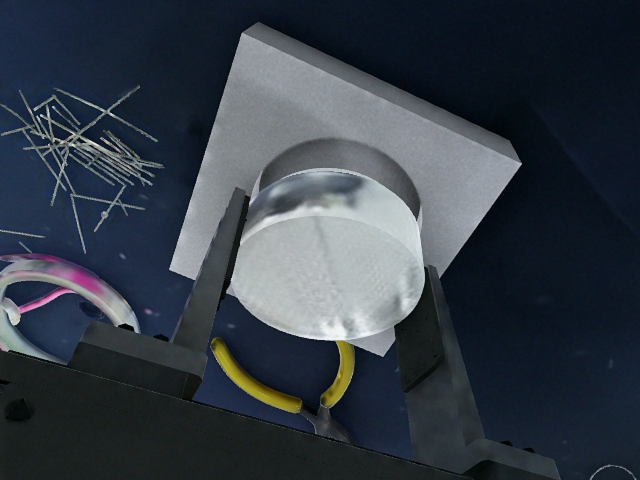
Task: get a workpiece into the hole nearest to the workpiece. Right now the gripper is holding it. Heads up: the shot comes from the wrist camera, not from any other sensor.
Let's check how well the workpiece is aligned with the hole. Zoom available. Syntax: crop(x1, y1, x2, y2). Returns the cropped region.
crop(140, 0, 500, 360)
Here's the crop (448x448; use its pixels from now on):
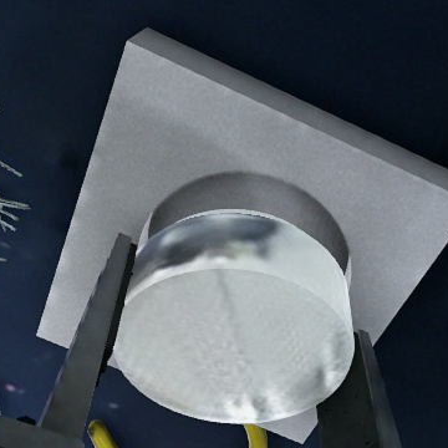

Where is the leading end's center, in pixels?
(235, 285)

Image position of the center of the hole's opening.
(241, 273)

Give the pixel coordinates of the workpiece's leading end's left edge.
(140, 271)

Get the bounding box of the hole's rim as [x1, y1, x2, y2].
[136, 171, 351, 359]

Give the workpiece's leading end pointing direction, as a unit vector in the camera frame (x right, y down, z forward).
[0.07, -0.71, 0.70]

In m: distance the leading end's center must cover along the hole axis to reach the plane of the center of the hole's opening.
0.0081 m

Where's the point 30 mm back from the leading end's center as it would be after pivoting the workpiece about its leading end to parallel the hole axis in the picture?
(223, 339)

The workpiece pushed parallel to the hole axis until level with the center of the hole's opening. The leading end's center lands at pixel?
(238, 273)

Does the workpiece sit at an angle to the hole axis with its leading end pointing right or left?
left

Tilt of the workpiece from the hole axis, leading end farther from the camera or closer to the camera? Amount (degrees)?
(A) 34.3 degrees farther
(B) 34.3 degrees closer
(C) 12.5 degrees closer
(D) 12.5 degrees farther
C

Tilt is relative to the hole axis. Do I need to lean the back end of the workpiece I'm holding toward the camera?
Yes.
